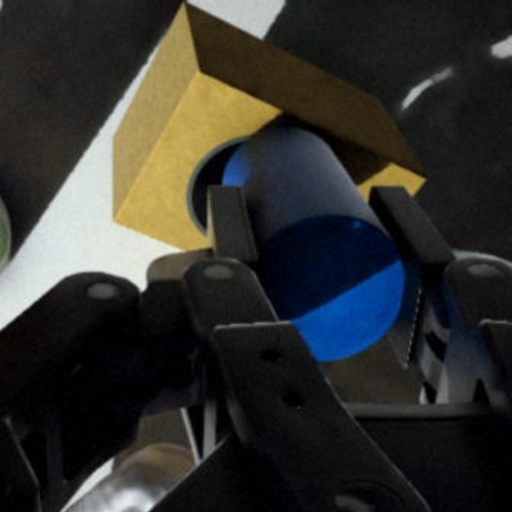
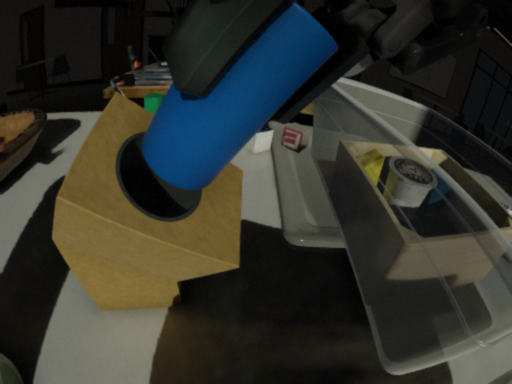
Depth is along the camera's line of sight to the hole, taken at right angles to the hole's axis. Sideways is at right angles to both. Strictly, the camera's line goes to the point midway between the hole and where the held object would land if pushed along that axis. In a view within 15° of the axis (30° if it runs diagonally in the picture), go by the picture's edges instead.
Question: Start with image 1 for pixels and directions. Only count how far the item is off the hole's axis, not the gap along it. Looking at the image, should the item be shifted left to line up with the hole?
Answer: Yes
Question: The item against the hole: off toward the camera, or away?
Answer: toward the camera
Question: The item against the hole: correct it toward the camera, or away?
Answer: away
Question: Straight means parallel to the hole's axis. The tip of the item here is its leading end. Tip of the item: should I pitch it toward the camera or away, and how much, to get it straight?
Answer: Toward, 11°
